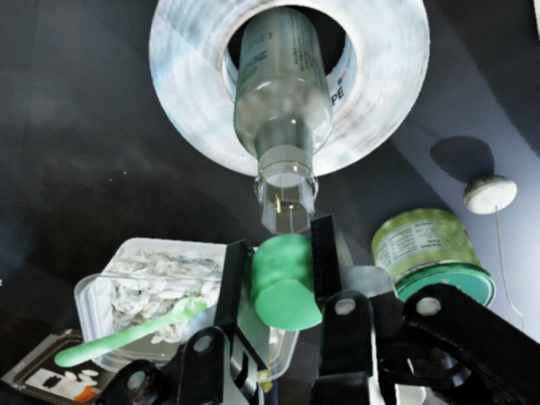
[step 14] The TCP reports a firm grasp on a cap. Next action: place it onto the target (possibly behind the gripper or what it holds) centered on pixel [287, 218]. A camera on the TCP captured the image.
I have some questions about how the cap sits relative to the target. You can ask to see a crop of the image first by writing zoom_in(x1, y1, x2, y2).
zoom_in(170, 150, 400, 380)
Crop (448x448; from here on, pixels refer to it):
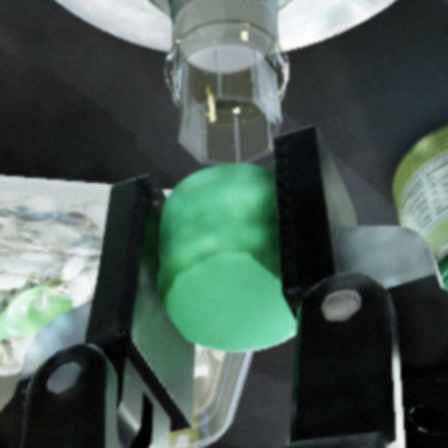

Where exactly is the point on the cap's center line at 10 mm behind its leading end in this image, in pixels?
[236, 262]

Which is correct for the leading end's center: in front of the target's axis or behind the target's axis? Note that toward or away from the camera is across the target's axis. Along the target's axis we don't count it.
in front

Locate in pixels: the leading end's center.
[234, 218]

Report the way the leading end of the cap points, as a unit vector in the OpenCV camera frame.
[0.00, -0.59, 0.80]

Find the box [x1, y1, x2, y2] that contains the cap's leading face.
[160, 162, 308, 270]

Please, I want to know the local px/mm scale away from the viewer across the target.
3.7

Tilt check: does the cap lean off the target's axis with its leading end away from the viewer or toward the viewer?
away

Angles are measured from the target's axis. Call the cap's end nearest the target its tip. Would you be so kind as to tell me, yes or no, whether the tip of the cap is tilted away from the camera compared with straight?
Yes

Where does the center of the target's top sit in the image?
[229, 132]

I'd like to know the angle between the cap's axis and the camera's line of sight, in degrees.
44
